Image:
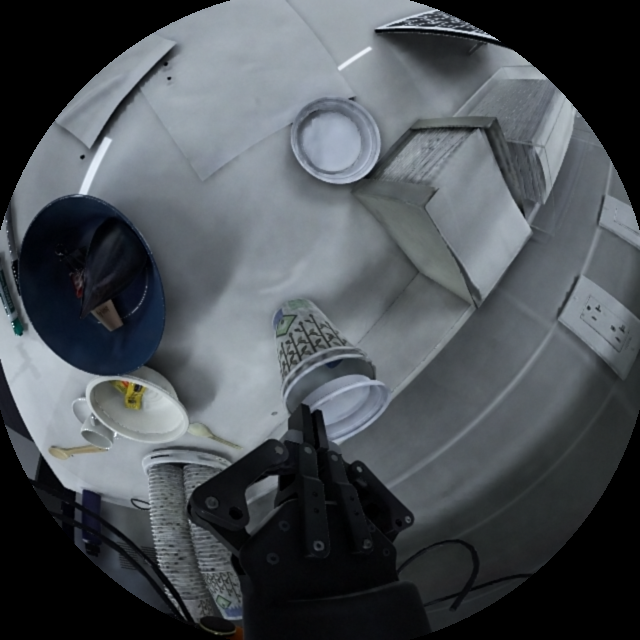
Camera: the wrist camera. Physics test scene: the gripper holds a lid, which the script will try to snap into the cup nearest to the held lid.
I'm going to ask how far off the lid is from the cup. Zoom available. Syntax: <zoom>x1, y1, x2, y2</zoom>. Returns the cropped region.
<zoom>230, 330, 400, 500</zoom>
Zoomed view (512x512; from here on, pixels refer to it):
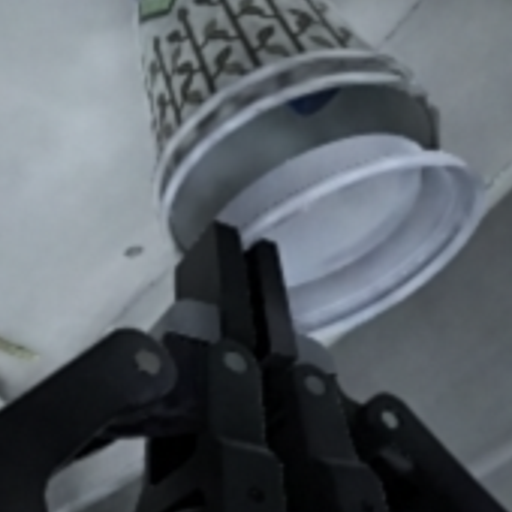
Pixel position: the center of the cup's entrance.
[309, 192]
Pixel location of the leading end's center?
[318, 218]
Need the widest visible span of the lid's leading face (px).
249 px
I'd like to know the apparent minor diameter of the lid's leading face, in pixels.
115 px
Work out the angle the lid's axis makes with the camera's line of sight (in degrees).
63°
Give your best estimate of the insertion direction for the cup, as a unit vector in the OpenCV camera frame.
[-0.34, -0.54, 0.77]
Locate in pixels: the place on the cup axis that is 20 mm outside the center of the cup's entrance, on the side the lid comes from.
[337, 245]
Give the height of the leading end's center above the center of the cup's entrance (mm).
5 mm
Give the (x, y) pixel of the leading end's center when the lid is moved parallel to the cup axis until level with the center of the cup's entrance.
[311, 205]
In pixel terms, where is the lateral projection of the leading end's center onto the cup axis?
[316, 206]
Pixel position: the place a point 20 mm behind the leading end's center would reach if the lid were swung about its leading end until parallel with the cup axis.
[345, 272]
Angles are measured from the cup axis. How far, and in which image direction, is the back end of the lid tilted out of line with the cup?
2° to the right
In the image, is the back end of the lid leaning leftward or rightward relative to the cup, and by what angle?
Rightward, 2°
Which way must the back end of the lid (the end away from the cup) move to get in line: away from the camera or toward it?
Toward it
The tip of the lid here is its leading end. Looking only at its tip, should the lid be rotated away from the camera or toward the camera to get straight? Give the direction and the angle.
Away from the camera, 3°
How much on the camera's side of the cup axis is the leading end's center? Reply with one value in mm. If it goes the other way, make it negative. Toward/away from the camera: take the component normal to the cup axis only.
-7
